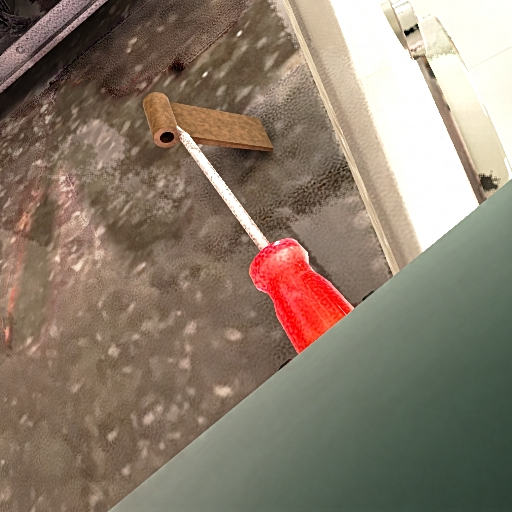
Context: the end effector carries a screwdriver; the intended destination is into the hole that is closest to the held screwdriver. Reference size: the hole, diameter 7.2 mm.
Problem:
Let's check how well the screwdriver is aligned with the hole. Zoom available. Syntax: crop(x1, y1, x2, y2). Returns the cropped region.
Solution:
crop(120, 90, 220, 190)
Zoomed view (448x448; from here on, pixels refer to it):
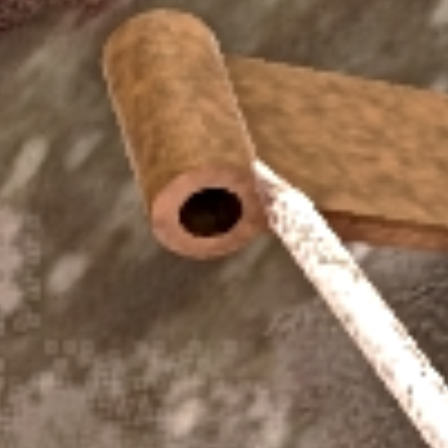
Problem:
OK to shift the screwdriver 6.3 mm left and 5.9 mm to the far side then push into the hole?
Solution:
No. Swing the screwdriver's tail end 12 deg left and 3 deg to the far side, pivoting on its leading end. Then make that move, and guide it straight in.
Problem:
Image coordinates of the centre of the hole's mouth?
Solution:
(210, 212)
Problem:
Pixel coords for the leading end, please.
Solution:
(255, 166)
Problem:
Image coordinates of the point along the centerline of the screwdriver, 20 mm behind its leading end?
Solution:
(333, 274)
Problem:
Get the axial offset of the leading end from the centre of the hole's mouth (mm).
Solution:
1.4
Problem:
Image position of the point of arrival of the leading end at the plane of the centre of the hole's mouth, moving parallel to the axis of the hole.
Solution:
(252, 158)
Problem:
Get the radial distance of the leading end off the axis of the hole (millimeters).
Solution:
8.6
